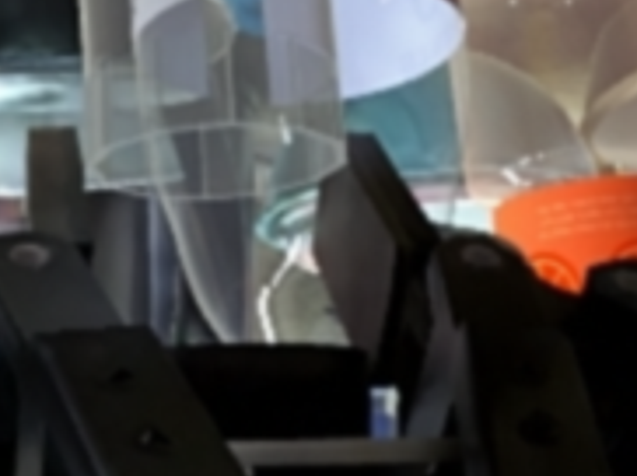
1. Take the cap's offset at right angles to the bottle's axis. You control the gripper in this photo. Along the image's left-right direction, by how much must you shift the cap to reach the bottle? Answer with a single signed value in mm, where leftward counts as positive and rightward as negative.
-1 mm

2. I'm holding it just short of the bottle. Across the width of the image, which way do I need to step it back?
To the right.

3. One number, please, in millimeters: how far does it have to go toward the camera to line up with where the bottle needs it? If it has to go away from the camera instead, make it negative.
+7 mm

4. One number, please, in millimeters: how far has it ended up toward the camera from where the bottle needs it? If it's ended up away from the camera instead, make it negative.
-7 mm

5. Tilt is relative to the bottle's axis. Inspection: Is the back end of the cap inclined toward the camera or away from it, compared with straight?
The back end is inclined 1.6° away from the camera.

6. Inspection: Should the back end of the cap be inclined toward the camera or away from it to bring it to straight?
The back end should be inclined 1.6° toward the camera.

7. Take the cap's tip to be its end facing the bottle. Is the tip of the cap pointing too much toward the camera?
Yes
